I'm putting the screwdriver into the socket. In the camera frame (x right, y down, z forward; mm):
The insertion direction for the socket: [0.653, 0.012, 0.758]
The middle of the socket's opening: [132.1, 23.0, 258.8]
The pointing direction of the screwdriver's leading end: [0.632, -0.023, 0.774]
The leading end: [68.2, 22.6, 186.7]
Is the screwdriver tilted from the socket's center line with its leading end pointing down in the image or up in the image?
up

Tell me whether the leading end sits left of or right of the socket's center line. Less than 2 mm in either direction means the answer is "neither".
neither

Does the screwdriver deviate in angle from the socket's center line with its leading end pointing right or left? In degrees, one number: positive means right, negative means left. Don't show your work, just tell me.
-1

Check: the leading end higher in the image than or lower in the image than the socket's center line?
lower
